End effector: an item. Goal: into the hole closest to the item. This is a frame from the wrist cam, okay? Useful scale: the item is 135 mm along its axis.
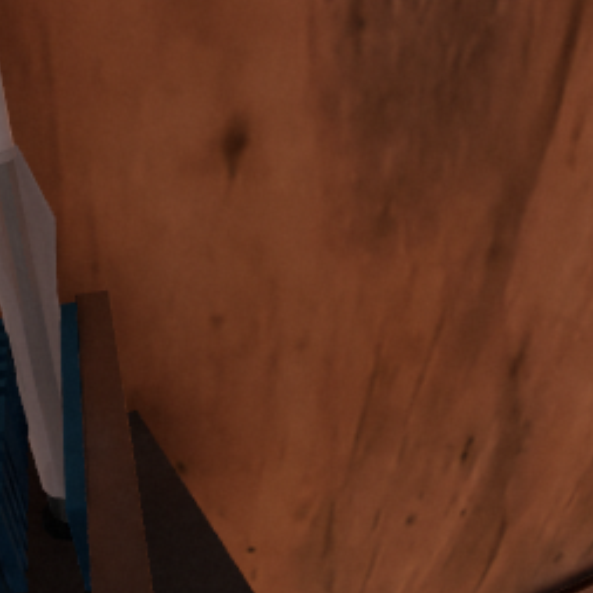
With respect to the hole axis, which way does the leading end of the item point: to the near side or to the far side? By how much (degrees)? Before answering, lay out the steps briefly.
If it were straight, the item would be seen about 41° from end-on
It's seen about 47° from end-on
Its rear end leans 47 - 41 = 6° to the far side, so its leading end points to the near side
So: Near side, 6 deg
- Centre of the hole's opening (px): [71, 515]
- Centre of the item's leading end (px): [72, 508]
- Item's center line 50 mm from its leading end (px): [28, 296]
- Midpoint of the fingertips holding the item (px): [43, 351]
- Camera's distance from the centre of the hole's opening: 17.4 cm
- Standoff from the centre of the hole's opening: 2.8 mm
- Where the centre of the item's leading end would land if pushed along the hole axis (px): [74, 517]
